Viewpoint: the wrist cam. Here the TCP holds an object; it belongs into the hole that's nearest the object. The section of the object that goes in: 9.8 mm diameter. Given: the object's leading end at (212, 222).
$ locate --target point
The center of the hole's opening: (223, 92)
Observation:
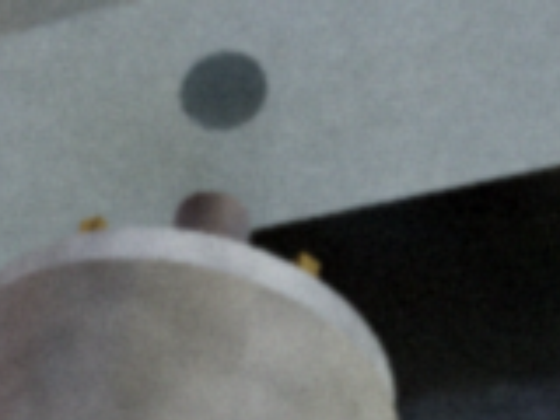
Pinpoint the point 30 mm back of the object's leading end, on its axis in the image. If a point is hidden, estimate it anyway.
(166, 412)

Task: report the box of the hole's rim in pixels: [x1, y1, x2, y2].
[180, 51, 267, 130]

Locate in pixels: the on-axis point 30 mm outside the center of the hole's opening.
(225, 231)

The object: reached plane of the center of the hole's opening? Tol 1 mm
no

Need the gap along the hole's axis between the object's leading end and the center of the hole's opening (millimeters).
39 mm

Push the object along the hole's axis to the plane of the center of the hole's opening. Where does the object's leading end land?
(211, 36)

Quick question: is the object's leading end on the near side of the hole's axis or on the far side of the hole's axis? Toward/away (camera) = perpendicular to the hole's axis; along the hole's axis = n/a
near side

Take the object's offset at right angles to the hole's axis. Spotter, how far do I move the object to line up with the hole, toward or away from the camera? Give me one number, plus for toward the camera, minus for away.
-9 mm

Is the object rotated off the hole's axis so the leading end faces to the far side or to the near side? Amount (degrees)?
near side, 4 deg

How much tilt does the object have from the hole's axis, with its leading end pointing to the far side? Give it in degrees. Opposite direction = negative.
-4

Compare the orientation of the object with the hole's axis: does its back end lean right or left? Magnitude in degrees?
left, 11 deg

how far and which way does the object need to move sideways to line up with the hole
2 mm right

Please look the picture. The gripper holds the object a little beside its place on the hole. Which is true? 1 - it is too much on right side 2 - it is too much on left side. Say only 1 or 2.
2
